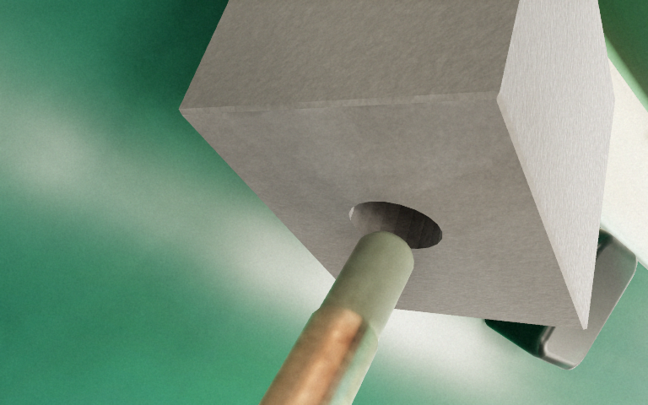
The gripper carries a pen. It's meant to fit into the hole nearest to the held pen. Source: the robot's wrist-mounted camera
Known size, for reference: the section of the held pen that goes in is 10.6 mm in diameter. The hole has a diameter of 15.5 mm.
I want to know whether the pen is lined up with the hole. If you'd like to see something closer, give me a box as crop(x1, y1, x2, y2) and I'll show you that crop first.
crop(230, 65, 570, 405)
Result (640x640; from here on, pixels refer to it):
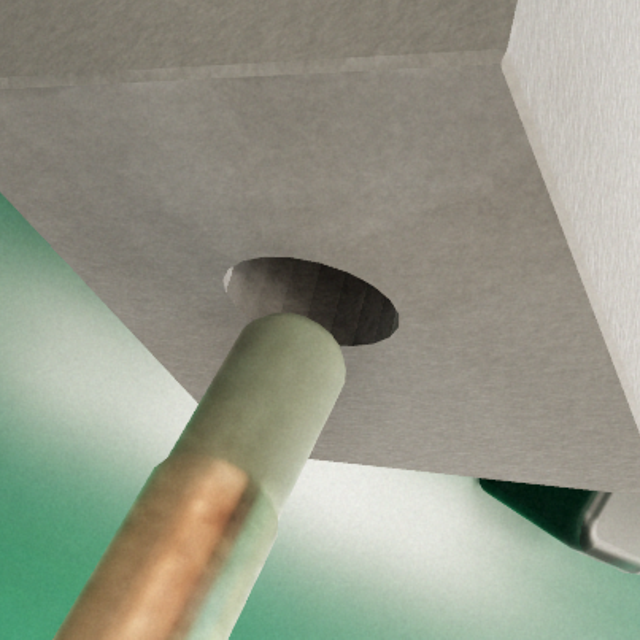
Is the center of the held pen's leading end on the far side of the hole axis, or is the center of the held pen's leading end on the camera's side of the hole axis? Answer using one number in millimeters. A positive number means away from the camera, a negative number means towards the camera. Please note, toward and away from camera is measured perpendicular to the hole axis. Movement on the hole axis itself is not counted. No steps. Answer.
0
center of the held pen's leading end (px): (296, 349)
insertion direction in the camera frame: [0.28, -0.85, 0.44]
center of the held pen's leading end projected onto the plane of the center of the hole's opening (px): (308, 304)
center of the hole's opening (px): (310, 303)
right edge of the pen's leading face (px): (350, 371)
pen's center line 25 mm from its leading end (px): (176, 574)
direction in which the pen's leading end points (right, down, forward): [0.41, -0.60, 0.68]
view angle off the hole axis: 64 deg
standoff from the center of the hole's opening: 4 mm
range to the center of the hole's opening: 11.5 cm
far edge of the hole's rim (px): (300, 339)
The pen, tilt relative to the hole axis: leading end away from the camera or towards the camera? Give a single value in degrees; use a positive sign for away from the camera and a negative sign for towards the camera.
+19
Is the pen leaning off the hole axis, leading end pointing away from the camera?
yes
